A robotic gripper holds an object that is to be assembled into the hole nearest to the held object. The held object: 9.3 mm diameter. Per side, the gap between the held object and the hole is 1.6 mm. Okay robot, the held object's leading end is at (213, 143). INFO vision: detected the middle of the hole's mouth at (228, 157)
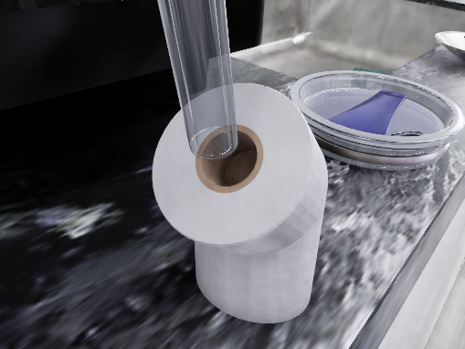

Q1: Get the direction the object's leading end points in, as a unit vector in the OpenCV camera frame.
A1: [-0.04, 0.70, 0.71]
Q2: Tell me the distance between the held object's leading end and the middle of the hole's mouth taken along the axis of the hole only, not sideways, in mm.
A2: 7.2 mm
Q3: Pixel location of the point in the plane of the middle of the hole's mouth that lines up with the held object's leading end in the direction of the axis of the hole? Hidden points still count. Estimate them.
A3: (227, 154)
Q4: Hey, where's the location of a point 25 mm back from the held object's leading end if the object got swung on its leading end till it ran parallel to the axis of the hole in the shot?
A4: (138, 79)
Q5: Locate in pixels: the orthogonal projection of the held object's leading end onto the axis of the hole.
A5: (215, 146)
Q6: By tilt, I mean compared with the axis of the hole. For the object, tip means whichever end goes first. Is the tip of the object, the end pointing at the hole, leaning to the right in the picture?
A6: No
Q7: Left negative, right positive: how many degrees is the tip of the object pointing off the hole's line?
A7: -14°
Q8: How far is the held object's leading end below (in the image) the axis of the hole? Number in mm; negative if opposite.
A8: -0.6
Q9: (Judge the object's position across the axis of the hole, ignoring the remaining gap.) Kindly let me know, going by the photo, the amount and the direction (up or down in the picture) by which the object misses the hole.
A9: Up, 0.6 mm
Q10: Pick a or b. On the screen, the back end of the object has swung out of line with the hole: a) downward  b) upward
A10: b
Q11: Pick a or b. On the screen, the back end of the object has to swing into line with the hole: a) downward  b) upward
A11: a
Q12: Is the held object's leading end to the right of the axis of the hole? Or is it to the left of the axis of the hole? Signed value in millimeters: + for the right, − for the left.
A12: -0.3
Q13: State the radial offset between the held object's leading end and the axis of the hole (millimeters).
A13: 0.7 mm
